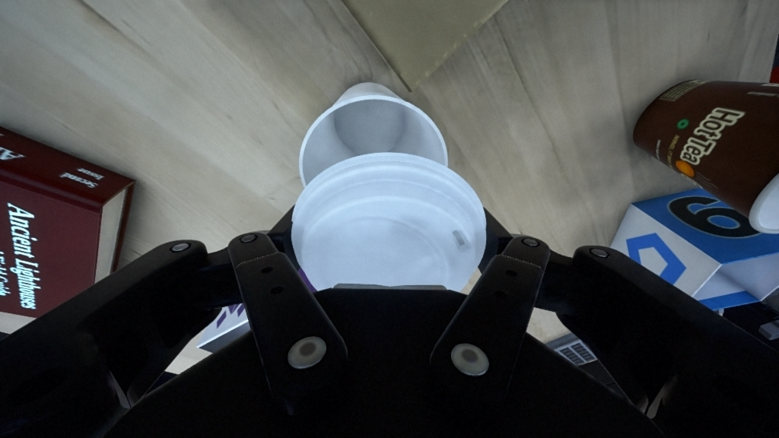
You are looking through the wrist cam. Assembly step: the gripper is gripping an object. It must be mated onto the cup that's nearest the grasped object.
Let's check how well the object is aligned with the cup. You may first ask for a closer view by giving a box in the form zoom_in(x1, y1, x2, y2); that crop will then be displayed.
zoom_in(240, 10, 610, 380)
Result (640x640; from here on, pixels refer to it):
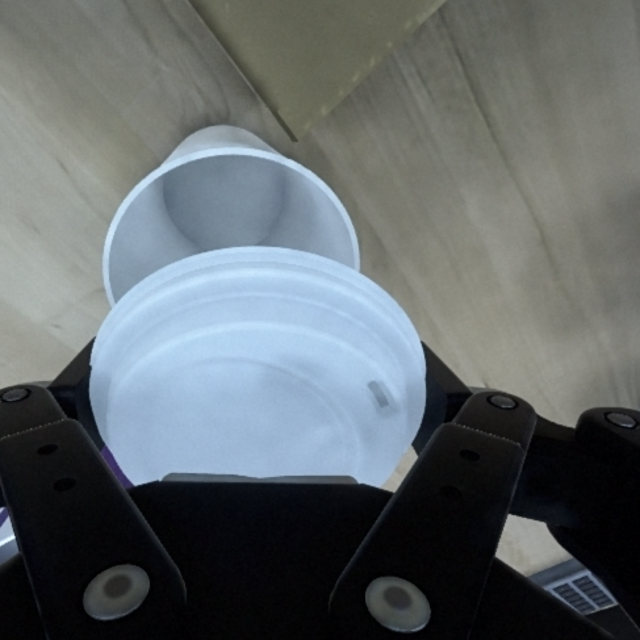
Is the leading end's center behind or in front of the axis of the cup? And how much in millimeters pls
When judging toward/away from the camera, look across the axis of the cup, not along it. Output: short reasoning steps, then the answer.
Leading end at [257, 402], cup at [234, 284]
Gap along the axis ≈ 37.6 mm
Pushed straight on, it lands at [247, 322]
Its miss has a component of 38.3 px away from the viewer
Scale that way ≈ 2.79 px/mm
Offset = 38.3 / 2.79 = 13.7 mm
Final answer: Behind, 13.7 mm
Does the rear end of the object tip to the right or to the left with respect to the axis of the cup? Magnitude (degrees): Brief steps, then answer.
Leading end at [257, 402]
10 mm back along its center line: [257, 431]
If it were straight, that would be at [261, 431]
The difference has a component of 4.2 px to the left
At about 4.24 px/mm, that's 4.2 / 4.24 = 1.0 mm
Its rear end leans asin(1.0 / 10) = 6° that way, so its leading end points to the right
Final answer: Left, 6°
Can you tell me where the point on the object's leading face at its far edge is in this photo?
[268, 500]
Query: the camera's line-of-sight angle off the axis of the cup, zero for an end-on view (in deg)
28°
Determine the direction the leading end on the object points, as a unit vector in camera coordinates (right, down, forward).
[0.01, -0.61, 0.79]
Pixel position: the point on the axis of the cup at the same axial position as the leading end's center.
[242, 361]
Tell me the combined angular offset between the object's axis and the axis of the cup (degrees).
6°
